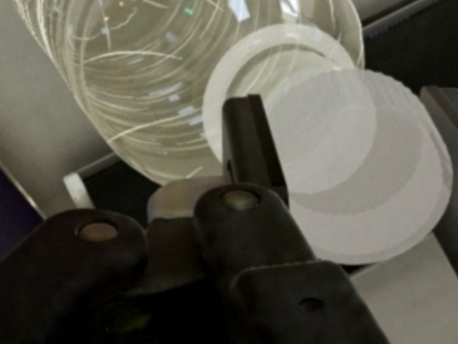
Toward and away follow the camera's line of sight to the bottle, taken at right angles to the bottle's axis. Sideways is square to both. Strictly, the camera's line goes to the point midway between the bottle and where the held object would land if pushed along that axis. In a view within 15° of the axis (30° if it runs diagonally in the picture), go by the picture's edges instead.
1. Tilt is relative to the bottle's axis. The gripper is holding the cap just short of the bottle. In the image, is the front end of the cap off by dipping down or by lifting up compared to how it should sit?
up
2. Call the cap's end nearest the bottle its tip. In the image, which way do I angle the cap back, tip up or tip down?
Tip down
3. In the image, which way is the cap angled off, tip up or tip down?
Tip up
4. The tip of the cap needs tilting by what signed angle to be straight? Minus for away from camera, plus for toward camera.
+7.9°
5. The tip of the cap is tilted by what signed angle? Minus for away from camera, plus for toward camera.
-7.9°
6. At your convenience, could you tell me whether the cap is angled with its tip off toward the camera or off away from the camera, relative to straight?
Away
